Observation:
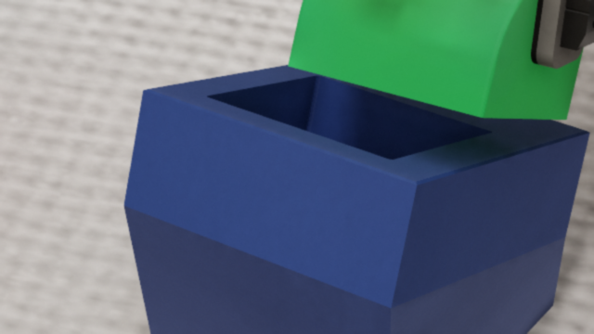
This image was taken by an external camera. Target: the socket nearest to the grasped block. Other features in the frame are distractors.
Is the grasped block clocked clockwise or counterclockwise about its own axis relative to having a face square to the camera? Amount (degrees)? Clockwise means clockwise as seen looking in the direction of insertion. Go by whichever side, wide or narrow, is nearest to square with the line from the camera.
clockwise, 25°
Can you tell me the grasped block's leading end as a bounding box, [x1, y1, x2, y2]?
[286, 65, 567, 119]
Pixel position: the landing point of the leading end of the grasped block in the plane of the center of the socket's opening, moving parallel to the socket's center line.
(420, 141)
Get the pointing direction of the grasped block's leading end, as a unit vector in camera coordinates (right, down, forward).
[-0.21, 0.97, 0.13]
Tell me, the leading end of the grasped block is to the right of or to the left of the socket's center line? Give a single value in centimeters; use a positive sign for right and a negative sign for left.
2.1
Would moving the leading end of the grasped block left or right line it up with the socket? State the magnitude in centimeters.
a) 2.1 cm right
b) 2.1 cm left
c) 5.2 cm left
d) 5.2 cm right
b
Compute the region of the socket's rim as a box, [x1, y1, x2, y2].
[205, 75, 493, 160]
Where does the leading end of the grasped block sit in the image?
(430, 93)
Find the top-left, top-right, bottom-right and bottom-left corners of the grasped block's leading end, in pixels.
(286, 65), (385, 72), (567, 119), (482, 117)
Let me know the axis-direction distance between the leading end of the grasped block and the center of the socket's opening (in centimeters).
1.5 cm
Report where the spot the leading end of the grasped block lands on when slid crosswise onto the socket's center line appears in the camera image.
(361, 67)
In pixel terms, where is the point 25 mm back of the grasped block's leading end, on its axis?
(449, 8)
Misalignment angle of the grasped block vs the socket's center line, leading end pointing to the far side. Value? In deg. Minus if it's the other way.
-8
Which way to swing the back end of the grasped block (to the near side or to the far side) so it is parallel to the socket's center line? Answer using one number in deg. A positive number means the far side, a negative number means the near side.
-8
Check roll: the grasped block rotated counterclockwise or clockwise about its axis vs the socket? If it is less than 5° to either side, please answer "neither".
neither
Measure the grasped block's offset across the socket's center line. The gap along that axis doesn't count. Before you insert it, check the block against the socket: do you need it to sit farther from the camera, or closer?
Farther
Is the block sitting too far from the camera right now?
No
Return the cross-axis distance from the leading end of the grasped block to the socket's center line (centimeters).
2.7 cm
